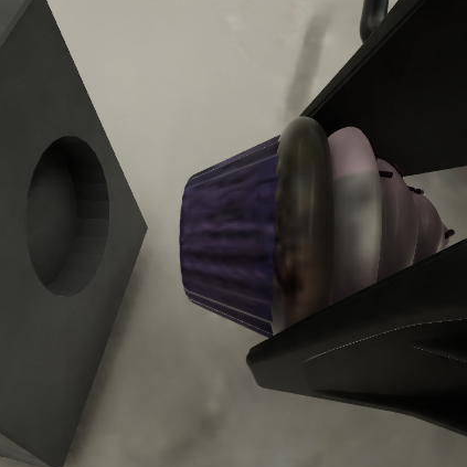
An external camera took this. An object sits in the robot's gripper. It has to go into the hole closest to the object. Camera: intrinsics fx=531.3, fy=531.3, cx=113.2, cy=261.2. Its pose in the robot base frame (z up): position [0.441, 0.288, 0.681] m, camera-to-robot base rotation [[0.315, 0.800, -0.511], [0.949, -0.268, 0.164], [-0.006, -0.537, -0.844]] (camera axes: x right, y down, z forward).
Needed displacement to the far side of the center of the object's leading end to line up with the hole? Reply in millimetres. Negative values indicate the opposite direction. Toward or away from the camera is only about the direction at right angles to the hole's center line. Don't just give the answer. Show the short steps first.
Leading end at (188, 239), hole at (72, 217)
Gap along the axis ≈ 31.3 mm
Pushed straight in, it lands at (73, 232)
Its miss has a component of 1.2 px to the far side
Scale that way ≈ 1.99 px/mm
Offset = 1.2 / 1.99 = 0.6 mm
Answer: -0.6

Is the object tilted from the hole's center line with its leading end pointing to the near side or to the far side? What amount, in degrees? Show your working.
If it were straight, the object would be seen about 72° from end-on
It's seen about 81° from end-on
Its back end leans 81 - 72 = 9° to the far side, so its leading end points to the near side
Answer: Near side, 9°

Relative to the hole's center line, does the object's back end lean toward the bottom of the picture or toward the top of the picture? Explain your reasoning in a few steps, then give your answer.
Leading end at (188, 239)
50 mm back along its center line: (431, 238)
If it were straight, that would be at (438, 254)
The difference has a component of 15.2 px toward the top of the picture
At about 5.04 px/mm, that's 15.2 / 5.04 = 3.0 mm
Its back end leans asin(3.0 / 50) = 3° that way, so its leading end points toward the bottom of the picture
Answer: Up

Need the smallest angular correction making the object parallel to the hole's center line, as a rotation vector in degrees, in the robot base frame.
[6, -1, -8]

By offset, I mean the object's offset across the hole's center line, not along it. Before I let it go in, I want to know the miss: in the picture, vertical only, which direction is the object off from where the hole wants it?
Down

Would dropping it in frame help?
No

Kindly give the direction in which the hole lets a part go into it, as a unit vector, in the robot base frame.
[-0.57, -0.76, -0.33]

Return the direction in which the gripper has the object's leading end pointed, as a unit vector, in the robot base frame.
[-0.46, -0.86, -0.23]

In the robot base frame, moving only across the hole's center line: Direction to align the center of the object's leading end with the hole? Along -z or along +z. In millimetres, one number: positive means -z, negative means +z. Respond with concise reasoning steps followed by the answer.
Move toward the bottom of the picture ≈ -3.7 mm, along [0.75, -0.31, -0.59]
Move to the far side ≈ -0.6 mm, along [-0.34, 0.58, -0.74]
z: -3.7 × -0.59 + -0.6 × -0.74 = 2.6 mm
Answer: -2.6

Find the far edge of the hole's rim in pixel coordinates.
(109, 220)

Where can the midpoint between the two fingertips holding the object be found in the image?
(257, 265)

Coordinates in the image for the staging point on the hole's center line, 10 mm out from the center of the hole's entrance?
(107, 219)

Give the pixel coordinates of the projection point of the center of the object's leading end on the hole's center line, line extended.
(188, 223)

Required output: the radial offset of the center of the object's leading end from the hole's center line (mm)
3.8 mm
